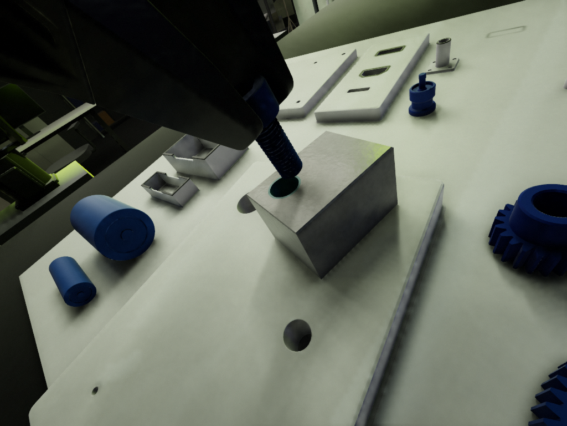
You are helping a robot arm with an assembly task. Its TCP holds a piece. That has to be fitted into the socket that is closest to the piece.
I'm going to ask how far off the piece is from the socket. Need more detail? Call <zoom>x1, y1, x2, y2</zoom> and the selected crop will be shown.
<zoom>200, 90, 350, 240</zoom>
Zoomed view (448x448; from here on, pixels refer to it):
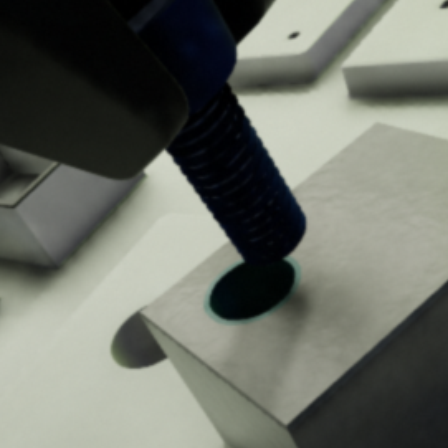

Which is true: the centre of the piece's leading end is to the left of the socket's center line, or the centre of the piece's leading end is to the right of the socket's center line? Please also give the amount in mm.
5 mm right

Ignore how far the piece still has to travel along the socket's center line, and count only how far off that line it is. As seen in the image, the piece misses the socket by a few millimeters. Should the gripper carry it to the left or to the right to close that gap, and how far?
To the left, 5 mm

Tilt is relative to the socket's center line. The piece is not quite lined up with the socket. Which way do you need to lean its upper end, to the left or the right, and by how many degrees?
To the right, 7°

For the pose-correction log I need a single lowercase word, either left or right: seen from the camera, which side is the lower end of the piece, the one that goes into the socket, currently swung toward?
right

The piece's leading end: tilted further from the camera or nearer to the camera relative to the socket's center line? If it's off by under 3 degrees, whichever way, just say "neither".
further

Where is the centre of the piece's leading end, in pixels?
[274, 238]

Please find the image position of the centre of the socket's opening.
[251, 287]

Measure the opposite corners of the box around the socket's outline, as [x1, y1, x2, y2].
[209, 256, 295, 320]

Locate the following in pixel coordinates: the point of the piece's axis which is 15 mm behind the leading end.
[206, 132]

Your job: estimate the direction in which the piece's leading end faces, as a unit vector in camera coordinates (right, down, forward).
[0.45, 0.54, 0.71]

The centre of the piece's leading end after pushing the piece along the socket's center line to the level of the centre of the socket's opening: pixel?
[289, 272]
